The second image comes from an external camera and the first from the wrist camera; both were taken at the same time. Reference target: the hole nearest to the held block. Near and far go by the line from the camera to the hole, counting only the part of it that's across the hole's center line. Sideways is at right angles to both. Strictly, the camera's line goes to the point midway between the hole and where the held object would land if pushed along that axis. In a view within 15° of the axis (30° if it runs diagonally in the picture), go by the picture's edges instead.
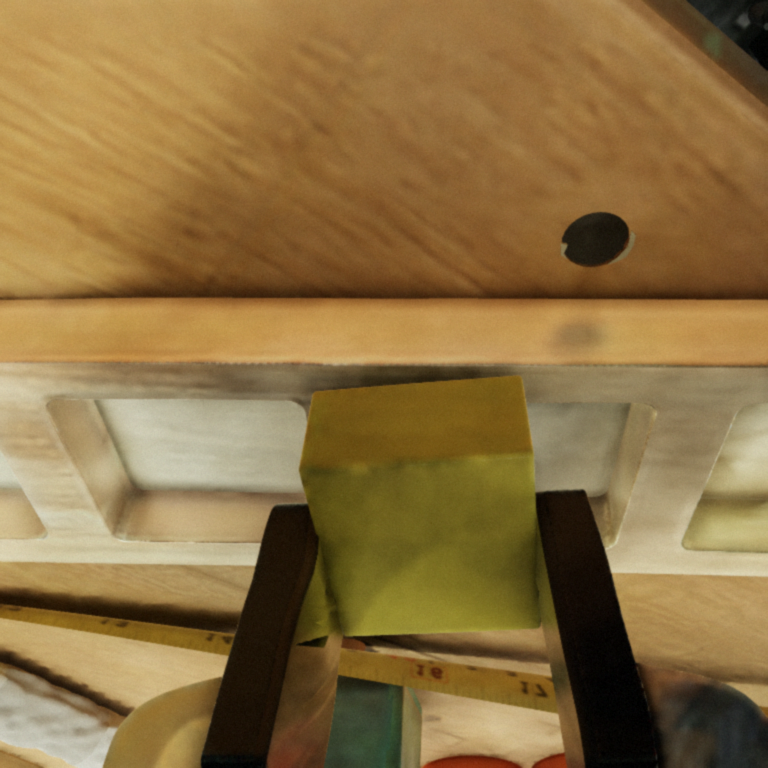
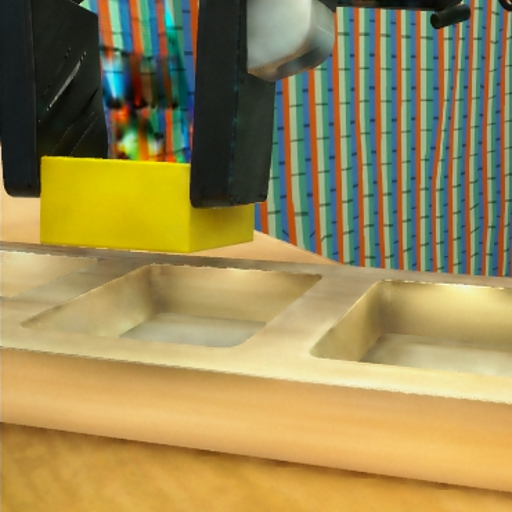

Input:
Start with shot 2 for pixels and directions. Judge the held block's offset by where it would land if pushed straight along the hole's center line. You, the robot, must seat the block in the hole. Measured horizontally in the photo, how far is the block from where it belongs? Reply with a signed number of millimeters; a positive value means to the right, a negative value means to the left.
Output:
-4.4 mm
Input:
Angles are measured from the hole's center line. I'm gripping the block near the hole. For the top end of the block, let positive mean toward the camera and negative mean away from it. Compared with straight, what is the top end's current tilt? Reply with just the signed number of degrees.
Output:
-8.5
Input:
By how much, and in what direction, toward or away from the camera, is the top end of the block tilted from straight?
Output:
8.5° away from the camera
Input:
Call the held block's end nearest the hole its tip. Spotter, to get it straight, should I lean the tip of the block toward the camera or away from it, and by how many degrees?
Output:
Away from the camera, 8.5°
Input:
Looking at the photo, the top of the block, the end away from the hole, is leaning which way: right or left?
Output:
right
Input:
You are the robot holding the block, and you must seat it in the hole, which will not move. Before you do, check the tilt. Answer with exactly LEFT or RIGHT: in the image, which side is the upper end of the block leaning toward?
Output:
RIGHT
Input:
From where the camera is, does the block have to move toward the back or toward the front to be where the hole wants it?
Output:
front
